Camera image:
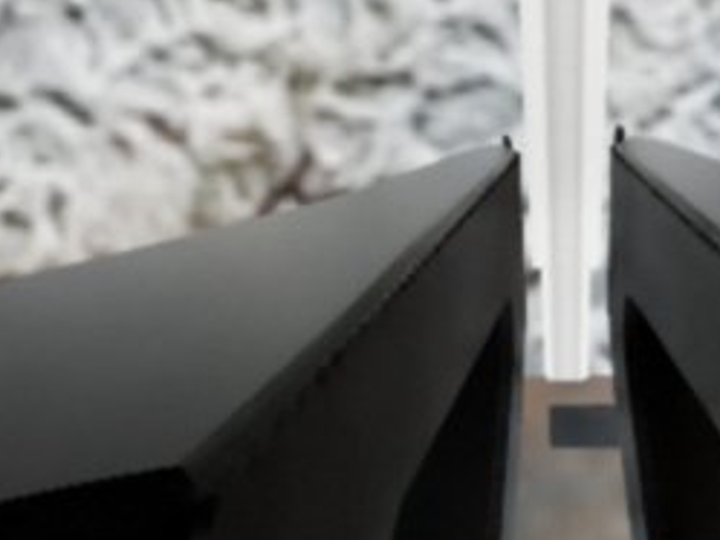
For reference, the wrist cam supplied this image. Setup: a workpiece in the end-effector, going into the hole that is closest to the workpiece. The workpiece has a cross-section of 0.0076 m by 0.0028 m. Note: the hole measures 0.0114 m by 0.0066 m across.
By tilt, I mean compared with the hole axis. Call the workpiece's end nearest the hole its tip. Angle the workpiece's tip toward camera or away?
toward
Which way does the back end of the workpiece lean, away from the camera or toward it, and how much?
Toward the camera, 3 degrees.
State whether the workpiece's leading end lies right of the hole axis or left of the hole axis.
Left
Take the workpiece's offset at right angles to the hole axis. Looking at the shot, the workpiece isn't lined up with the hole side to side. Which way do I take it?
Right
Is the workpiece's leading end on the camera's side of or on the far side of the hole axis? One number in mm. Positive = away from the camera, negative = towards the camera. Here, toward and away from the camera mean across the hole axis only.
-3.0
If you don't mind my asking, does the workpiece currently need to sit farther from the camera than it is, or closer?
farther
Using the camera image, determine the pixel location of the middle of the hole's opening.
(587, 426)
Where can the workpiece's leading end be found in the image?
(566, 369)
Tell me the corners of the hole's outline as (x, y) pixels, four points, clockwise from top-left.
(548, 404), (624, 404), (629, 448), (549, 448)
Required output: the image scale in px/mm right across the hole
6.8
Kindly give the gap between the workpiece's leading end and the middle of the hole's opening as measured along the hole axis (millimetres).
18.7
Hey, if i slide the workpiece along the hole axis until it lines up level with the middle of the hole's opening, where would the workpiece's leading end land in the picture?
(567, 445)
